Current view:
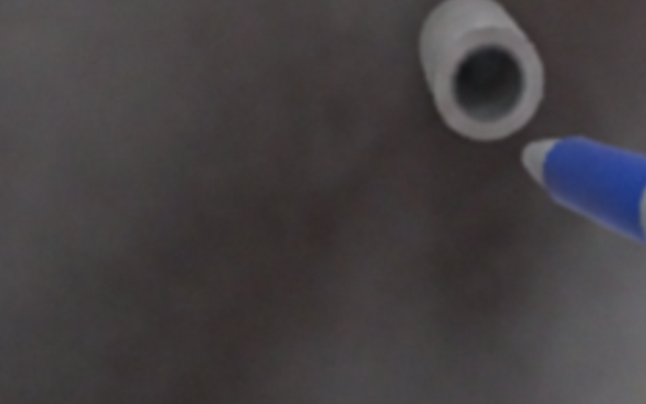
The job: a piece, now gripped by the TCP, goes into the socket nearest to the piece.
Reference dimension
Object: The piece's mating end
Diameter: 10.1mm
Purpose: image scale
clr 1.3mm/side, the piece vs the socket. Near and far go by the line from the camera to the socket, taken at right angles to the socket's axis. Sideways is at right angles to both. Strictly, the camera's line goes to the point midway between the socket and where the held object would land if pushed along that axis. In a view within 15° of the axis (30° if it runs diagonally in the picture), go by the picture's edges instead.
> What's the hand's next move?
Swing the piece's back end 11 degrees to the left and 4 degrees away from the viewer, pivoting on its leading end. Move the piece 8.2 mm toward the viewer. Then slide it straight in.
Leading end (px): (533,155)
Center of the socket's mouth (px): (488,82)
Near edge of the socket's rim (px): (472,52)
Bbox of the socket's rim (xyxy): [455, 48, 521, 117]
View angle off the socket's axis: 14 degrees
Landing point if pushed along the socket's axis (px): (512,117)
